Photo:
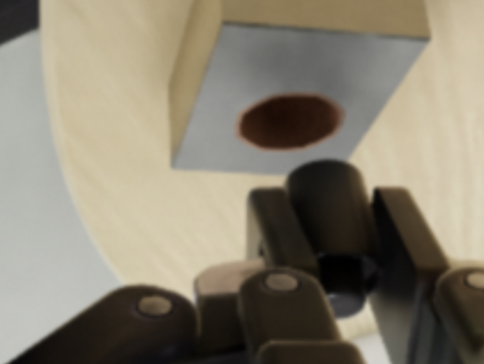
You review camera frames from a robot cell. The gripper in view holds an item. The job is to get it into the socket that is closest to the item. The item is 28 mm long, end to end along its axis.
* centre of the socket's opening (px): (289, 123)
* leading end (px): (323, 184)
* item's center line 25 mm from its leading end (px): (336, 292)
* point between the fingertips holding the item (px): (325, 234)
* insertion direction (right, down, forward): [-0.02, -0.90, 0.44]
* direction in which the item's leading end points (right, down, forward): [0.02, -0.80, 0.60]

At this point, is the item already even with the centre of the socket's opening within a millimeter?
no
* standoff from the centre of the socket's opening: 15.2 mm
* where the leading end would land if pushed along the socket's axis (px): (315, 119)
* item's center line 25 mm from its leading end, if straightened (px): (337, 303)

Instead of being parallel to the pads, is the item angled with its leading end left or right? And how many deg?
right, 1 deg

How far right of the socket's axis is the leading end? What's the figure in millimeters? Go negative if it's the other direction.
5.3

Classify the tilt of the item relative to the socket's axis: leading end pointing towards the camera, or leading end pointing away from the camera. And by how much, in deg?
away, 11 deg

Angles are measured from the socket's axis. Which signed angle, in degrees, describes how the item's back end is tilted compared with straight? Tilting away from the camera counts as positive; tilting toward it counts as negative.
-11°
